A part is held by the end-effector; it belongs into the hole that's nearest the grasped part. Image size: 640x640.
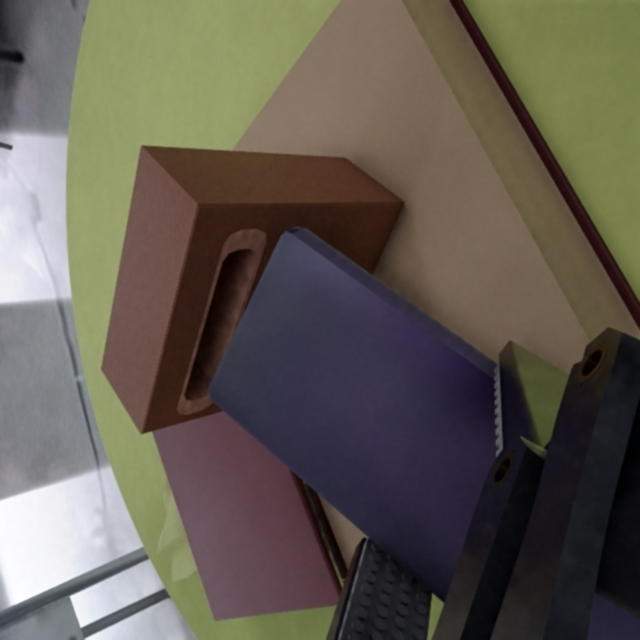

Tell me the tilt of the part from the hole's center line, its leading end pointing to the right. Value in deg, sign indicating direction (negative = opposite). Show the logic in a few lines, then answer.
Leading end at (248, 312)
50 mm back along its center line: (380, 416)
If it were straight, that would be at (351, 429)
The difference has a component of 32.6 px to the right
At about 3.78 px/mm, that's 32.6 / 3.78 = 8.6 mm
Its rear end leans asin(8.6 / 50) = 10° that way, so its leading end points to the left
Answer: -10
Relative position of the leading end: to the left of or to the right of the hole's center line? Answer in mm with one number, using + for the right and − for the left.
10.7
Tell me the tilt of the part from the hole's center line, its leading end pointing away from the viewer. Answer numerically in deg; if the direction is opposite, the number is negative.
-14
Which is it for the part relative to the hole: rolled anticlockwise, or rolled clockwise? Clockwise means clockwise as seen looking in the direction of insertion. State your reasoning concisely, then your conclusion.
Across its leading end, its midline runs from (211, 387) to (290, 224)
Matched to the hole, that would run from (220, 382) to (281, 226)
So it's rolled about 8° clockwise
Answer: Clockwise
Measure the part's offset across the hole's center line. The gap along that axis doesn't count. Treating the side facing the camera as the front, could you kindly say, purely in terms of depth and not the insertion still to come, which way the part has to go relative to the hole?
Toward the back
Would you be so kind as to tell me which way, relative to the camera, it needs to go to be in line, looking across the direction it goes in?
Away from the camera
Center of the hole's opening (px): (218, 330)
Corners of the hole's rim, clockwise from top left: (225, 250), (260, 248), (213, 395), (181, 403)
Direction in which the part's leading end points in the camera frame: [-0.76, -0.58, 0.29]
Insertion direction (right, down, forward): [-0.59, -0.60, 0.53]
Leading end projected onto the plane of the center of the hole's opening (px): (222, 283)
